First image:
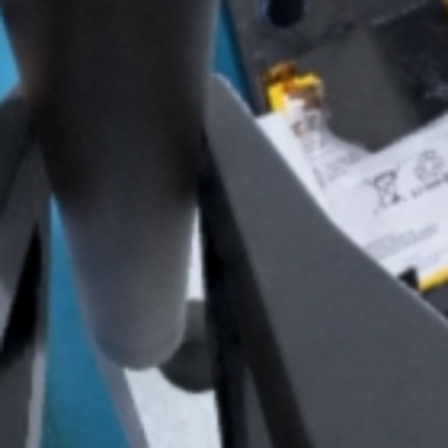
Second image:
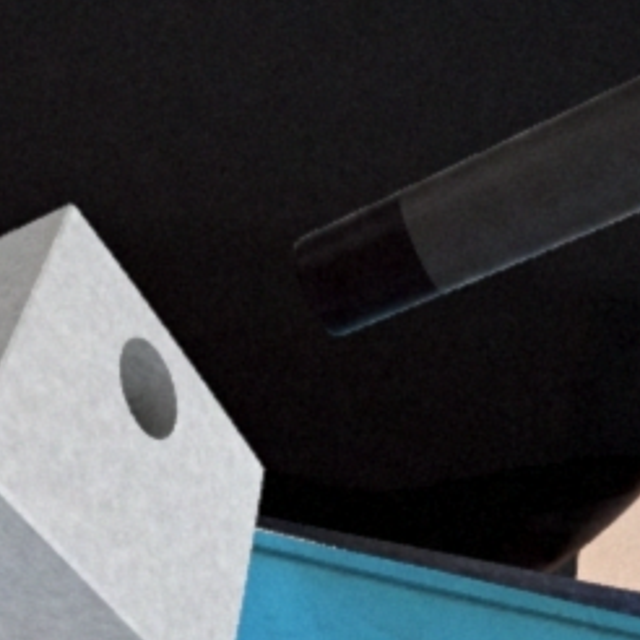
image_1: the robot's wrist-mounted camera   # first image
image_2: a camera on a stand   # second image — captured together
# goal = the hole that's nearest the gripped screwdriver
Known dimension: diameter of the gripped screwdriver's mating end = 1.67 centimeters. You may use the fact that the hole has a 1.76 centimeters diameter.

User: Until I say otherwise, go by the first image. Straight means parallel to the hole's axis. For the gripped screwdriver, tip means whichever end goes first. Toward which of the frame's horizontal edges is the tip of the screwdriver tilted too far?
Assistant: Toward the top edge
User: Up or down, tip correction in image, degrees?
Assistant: Down 5°
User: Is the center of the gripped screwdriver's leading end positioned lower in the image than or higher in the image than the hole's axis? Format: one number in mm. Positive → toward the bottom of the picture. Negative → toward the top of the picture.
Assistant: 4
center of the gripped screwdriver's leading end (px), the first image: (137, 319)
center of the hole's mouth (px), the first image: (195, 344)
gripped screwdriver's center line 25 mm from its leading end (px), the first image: (134, 282)
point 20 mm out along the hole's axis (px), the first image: (196, 312)
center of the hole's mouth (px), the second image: (149, 388)
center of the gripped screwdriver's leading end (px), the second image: (316, 288)
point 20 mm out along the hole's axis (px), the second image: (257, 354)
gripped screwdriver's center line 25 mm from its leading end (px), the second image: (457, 226)
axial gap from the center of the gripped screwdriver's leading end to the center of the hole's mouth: 30 mm
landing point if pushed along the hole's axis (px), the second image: (161, 342)
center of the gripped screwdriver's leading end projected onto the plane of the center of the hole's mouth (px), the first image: (142, 366)
